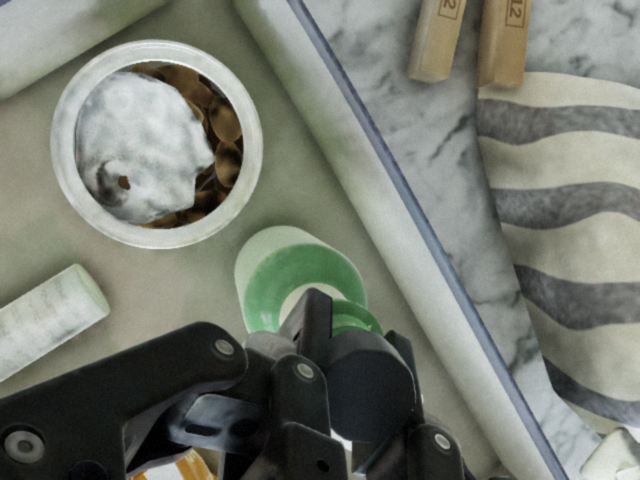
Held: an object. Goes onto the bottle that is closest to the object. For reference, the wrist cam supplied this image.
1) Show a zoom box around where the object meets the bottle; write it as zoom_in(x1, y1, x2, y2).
zoom_in(270, 280, 430, 440)
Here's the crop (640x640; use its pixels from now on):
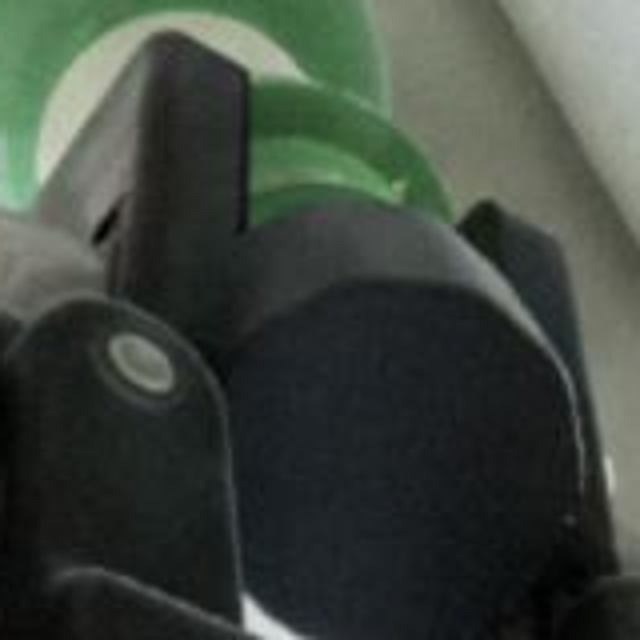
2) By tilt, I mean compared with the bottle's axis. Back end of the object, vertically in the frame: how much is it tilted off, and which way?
5°, down
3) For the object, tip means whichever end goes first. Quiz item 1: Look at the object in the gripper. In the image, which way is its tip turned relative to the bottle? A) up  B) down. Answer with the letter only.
A
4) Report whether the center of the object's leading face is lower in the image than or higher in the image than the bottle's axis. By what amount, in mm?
Higher, 1.5 mm
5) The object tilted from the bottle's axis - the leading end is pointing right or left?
Right
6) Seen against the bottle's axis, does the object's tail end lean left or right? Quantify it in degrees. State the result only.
Left, 3°
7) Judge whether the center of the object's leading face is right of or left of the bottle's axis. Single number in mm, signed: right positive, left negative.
-1.0
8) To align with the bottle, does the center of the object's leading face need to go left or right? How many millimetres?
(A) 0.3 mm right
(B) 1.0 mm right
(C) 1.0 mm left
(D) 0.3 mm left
B
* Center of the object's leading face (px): (343, 373)
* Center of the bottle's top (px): (312, 332)
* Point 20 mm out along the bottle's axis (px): (378, 423)
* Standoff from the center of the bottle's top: 14.6 mm
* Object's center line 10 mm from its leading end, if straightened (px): (379, 422)
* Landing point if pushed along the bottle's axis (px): (298, 311)
